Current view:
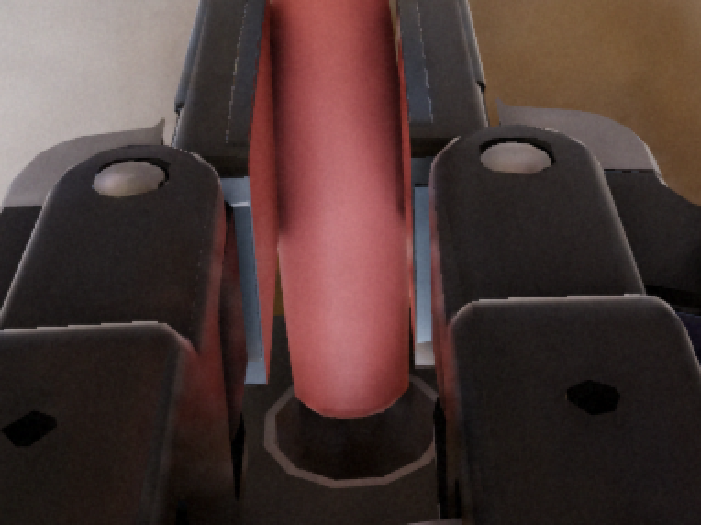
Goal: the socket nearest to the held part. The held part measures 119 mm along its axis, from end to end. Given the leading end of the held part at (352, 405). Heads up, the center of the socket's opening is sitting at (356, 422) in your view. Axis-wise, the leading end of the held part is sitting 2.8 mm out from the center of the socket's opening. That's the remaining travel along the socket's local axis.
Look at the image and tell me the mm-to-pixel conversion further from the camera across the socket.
6.1

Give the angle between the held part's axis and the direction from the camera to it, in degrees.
71.8 degrees

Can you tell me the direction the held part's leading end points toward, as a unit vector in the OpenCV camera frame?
[0.04, 0.99, 0.09]

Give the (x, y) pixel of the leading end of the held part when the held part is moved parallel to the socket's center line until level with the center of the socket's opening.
(353, 427)

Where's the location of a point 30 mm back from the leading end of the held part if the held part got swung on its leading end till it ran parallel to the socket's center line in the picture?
(336, 145)

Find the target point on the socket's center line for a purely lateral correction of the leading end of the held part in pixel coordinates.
(355, 401)

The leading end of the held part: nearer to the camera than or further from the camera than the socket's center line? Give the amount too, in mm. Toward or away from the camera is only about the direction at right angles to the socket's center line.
nearer, 0.6 mm

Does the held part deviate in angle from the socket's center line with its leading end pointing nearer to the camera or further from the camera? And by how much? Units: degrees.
nearer, 19.5 degrees

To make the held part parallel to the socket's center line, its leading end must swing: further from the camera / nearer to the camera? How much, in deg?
further, 19.5 degrees
